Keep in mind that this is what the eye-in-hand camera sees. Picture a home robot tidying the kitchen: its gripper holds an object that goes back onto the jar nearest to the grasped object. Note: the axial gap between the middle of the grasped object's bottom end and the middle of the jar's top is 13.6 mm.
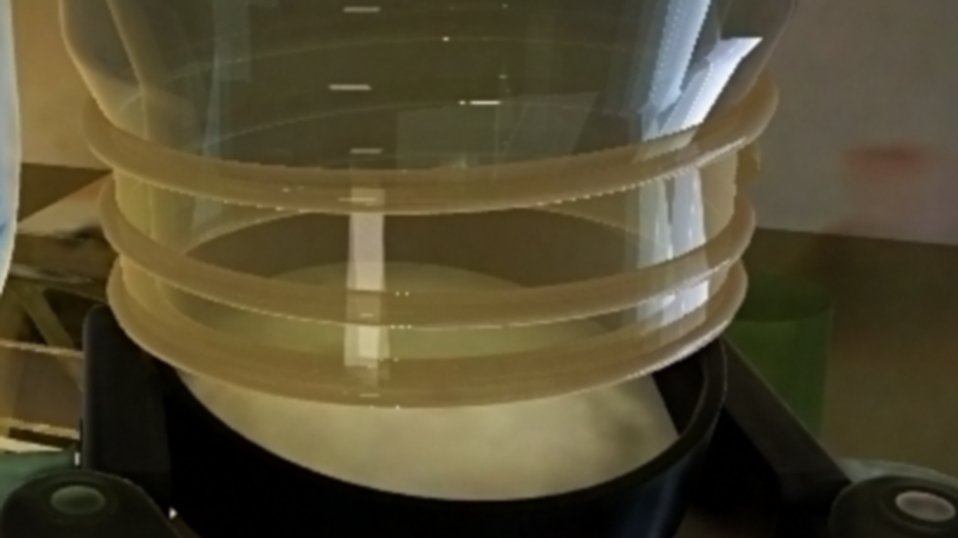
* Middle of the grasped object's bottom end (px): (431, 321)
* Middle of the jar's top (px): (416, 290)
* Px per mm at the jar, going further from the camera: 5.1
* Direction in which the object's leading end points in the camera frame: [0.03, -0.77, -0.63]
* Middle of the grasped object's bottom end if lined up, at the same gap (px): (417, 459)
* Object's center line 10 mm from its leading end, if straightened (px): (432, 422)
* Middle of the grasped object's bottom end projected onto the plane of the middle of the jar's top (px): (430, 174)

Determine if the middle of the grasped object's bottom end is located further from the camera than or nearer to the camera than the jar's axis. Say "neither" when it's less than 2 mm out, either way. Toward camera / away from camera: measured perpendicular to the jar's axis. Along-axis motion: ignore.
Further

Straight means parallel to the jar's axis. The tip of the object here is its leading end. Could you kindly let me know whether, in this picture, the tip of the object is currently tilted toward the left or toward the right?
The tip is tilted toward the right.

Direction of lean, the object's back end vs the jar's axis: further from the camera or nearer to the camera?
Further
